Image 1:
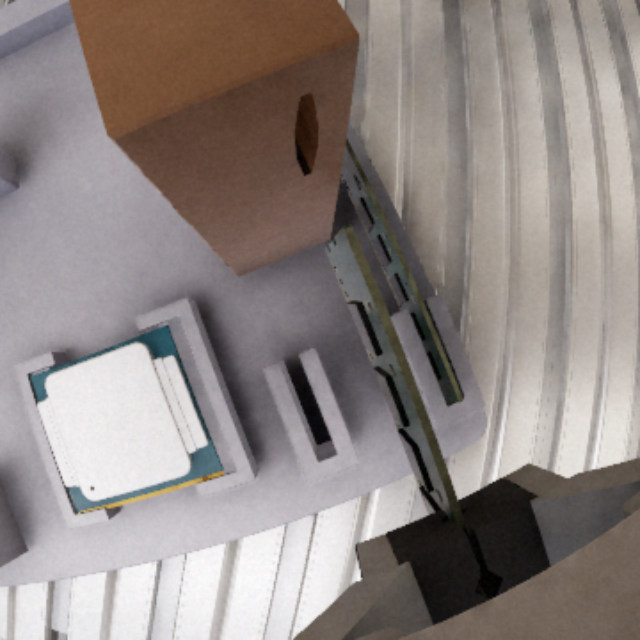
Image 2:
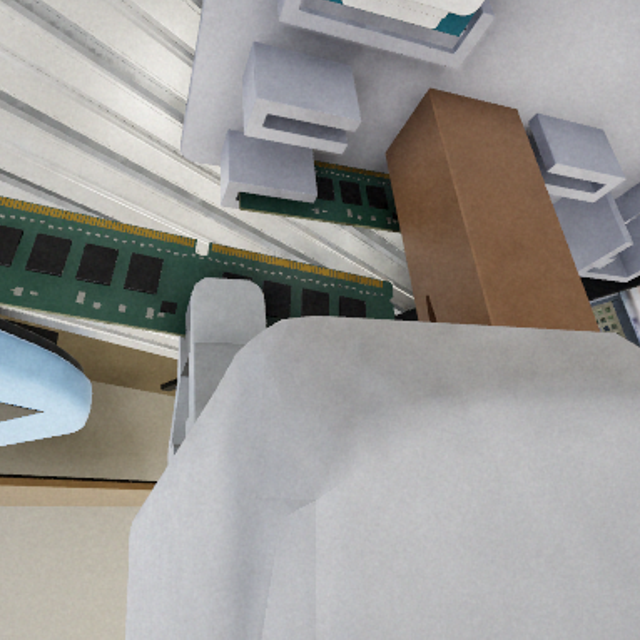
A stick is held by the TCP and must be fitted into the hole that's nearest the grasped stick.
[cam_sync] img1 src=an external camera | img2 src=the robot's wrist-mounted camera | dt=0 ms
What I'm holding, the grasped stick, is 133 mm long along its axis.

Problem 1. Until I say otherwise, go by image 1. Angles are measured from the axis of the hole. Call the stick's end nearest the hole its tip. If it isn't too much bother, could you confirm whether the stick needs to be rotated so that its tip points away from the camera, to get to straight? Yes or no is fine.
Yes

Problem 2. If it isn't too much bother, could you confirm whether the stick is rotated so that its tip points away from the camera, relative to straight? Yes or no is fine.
No

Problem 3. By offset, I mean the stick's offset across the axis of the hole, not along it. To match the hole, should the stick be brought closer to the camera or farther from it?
Closer

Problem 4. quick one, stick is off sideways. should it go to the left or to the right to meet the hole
to the right

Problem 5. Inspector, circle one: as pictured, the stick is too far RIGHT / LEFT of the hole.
Left

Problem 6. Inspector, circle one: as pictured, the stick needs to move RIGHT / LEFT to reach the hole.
Right
